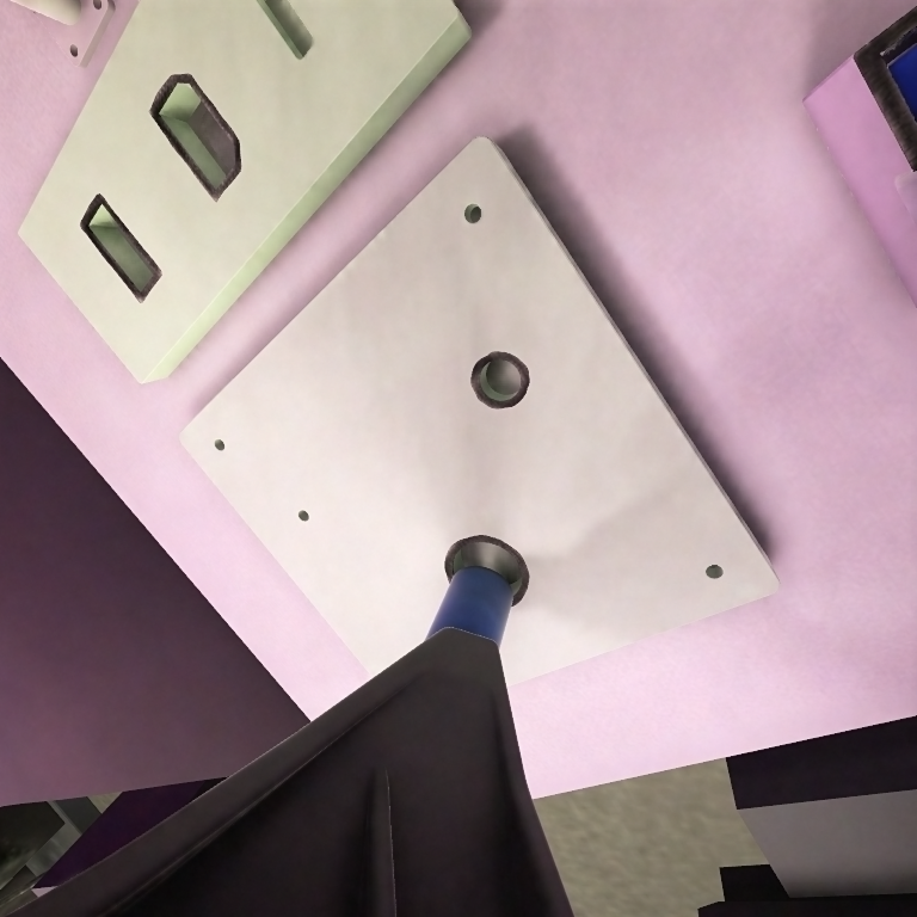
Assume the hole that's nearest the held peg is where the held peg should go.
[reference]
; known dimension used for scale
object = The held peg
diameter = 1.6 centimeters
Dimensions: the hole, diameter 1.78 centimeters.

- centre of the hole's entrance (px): (486, 573)
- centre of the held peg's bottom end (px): (482, 590)
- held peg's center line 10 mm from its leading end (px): (471, 618)
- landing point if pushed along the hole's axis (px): (484, 584)
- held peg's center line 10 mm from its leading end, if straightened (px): (471, 615)
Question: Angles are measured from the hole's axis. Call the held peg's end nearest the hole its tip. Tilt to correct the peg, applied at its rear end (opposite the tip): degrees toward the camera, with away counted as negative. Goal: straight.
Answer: 5°
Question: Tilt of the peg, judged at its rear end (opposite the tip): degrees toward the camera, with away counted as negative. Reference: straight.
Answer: -5°
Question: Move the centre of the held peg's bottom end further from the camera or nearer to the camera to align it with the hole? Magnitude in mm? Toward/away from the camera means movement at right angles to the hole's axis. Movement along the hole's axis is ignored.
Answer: nearer, 3.2 mm
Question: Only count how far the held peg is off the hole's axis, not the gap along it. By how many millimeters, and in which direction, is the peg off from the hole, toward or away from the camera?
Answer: 3.2 mm away from the camera
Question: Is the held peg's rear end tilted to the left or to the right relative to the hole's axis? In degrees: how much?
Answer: right, 2°
